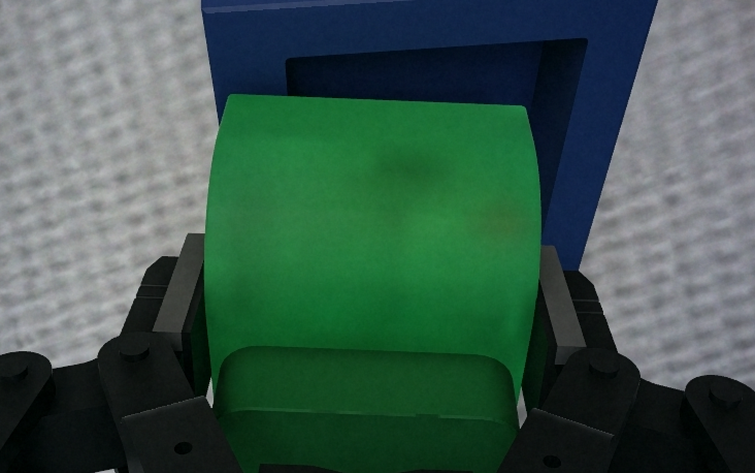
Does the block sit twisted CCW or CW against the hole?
It sits twisted 2° CW.
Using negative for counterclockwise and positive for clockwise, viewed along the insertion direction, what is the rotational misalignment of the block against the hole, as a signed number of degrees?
+2°
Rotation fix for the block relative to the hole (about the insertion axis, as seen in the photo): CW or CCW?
CCW
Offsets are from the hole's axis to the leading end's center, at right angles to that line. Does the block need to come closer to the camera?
Yes.
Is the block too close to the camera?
No.
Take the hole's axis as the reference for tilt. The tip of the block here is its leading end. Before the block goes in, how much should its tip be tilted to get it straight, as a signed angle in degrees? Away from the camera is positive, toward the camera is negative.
-13°
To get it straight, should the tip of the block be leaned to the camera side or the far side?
Lean it 13° to the camera side.
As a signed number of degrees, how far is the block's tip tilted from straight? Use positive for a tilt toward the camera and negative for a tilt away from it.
-13°
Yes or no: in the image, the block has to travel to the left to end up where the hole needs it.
No
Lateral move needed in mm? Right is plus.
15.9 mm
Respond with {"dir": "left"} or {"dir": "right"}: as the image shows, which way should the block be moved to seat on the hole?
{"dir": "right"}
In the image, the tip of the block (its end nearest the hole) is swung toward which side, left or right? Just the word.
right
